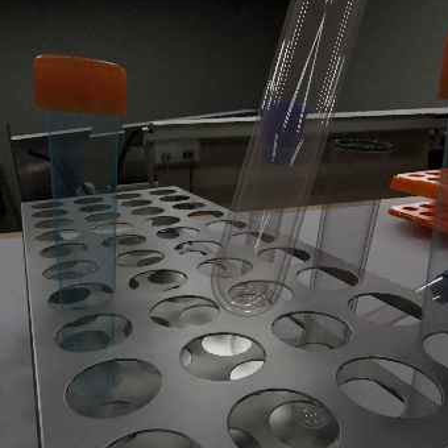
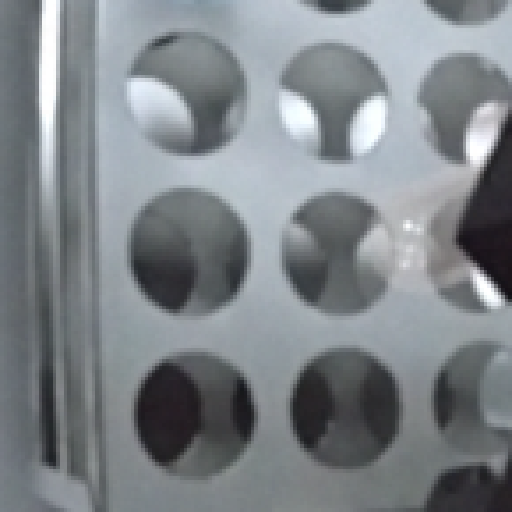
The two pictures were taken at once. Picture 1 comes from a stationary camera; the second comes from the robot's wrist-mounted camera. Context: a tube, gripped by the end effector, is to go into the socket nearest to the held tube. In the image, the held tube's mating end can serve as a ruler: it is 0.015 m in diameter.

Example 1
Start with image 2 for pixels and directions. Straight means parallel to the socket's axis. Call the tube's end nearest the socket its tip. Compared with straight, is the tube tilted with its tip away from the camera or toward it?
It's tilted with its tip toward the camera.
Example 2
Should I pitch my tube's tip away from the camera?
Yes.
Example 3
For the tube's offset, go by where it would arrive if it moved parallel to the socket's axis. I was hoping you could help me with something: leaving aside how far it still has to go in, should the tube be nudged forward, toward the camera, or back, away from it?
forward
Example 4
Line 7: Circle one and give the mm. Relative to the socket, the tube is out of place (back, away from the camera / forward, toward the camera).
Back, away from the camera, 2.9 mm
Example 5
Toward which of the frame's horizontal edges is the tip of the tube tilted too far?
Toward the bottom edge
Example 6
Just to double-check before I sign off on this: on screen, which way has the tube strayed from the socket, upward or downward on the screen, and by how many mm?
Downward, 1.4 mm
